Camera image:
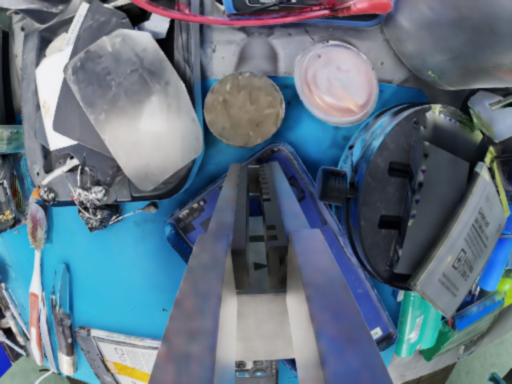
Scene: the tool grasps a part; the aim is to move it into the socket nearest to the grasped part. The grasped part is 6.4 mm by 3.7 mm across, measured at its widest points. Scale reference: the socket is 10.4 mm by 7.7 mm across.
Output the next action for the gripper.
Roll the part 6° clockwise, as seen from its back end. Then guide it straight in.

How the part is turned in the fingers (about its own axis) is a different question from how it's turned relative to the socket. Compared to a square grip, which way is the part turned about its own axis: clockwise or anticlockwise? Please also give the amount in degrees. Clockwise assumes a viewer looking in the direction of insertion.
Can't tell exactly from this view: probably between 7° clockwise and 23° anticlockwise. I'd look again from closer, or from another side.

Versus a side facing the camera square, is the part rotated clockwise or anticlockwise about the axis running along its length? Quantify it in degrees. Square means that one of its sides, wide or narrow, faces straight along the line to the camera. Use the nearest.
Hard to tell from this view: probably between 13° clockwise and 16° anticlockwise. I'd look again from closer, or from another side.

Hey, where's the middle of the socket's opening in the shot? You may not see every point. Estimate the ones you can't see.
[257, 238]

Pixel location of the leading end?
[255, 197]

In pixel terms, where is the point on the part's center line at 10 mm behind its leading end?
[255, 172]

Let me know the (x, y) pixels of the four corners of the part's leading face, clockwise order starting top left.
[247, 197], [263, 196], [264, 197], [248, 198]

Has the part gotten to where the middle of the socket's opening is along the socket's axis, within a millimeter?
No

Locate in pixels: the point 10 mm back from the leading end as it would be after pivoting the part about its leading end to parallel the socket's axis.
[254, 172]

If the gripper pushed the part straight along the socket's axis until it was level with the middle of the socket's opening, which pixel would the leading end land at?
[257, 237]
